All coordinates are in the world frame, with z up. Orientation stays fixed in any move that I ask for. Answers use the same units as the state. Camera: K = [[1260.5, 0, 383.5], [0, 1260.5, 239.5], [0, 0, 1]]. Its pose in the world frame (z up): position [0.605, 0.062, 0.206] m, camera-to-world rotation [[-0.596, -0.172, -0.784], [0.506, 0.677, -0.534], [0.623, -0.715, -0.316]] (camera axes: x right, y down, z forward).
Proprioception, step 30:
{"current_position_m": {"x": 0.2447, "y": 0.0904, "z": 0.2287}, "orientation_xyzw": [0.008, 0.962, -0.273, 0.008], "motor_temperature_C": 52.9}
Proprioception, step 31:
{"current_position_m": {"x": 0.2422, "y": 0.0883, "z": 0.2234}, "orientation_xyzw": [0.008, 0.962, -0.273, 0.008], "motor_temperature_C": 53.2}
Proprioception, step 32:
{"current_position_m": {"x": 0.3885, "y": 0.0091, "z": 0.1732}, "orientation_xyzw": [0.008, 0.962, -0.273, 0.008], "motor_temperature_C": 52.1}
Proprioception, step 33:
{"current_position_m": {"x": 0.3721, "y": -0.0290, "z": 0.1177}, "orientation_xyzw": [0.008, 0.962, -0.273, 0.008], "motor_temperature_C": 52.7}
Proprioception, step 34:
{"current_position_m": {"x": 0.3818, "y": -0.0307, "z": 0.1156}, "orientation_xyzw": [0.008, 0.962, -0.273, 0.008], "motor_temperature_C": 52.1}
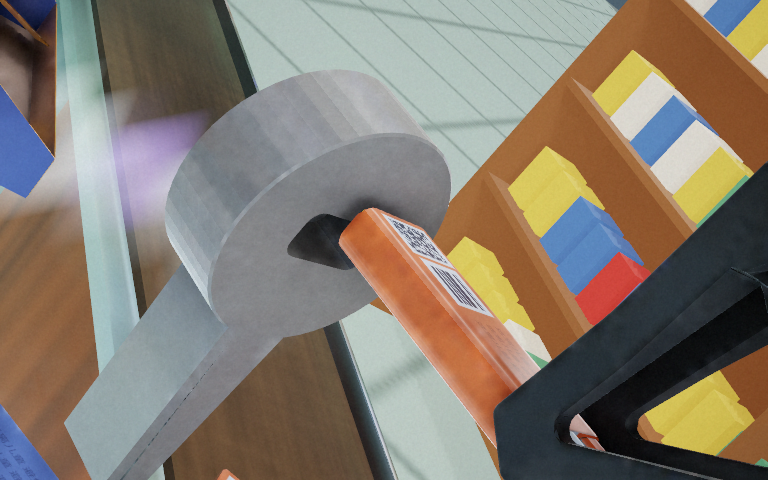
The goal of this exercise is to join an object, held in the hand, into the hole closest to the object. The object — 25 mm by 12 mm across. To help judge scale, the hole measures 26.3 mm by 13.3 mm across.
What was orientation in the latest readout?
[0.008, 0.962, -0.273, 0.008]
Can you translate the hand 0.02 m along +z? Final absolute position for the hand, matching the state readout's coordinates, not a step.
{"x": 0.3818, "y": -0.0307, "z": 0.1356}
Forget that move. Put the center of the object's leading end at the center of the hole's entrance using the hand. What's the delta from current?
{"x": 0.0043, "y": -0.0054, "z": -0.0084}
